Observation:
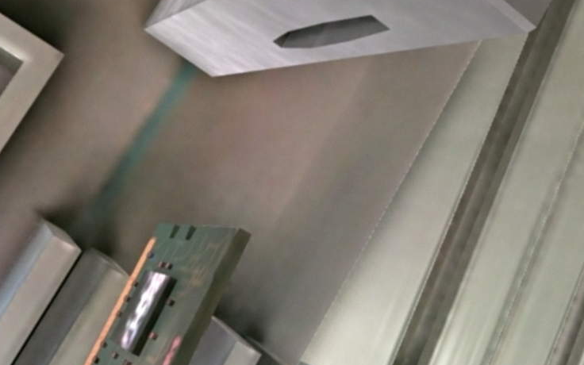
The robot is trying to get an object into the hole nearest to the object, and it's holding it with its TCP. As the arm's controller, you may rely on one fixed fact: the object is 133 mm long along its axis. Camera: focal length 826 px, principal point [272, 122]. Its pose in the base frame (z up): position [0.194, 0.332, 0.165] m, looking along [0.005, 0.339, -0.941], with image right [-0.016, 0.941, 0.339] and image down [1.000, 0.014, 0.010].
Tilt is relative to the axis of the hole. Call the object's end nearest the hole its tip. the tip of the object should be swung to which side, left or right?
right
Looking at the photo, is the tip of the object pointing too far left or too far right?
It's pointing too far left.
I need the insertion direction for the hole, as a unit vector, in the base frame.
[-0.85, 0.53, 0.00]
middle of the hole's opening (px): [321, 35]
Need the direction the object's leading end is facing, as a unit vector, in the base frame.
[-0.86, 0.49, -0.13]
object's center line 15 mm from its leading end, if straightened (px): [132, 336]
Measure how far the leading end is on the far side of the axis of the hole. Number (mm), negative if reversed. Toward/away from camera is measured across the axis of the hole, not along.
4
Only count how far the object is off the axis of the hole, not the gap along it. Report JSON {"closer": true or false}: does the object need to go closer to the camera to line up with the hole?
{"closer": true}
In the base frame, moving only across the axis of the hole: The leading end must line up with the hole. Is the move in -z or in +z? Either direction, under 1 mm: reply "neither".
+z
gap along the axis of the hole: 28 mm
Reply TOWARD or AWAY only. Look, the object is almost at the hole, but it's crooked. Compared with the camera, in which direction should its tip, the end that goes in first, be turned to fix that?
TOWARD
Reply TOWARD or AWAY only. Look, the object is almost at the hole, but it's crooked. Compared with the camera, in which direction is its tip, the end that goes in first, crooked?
AWAY
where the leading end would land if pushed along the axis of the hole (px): [312, 40]
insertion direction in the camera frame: [0.51, -0.84, 0.17]
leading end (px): [198, 227]
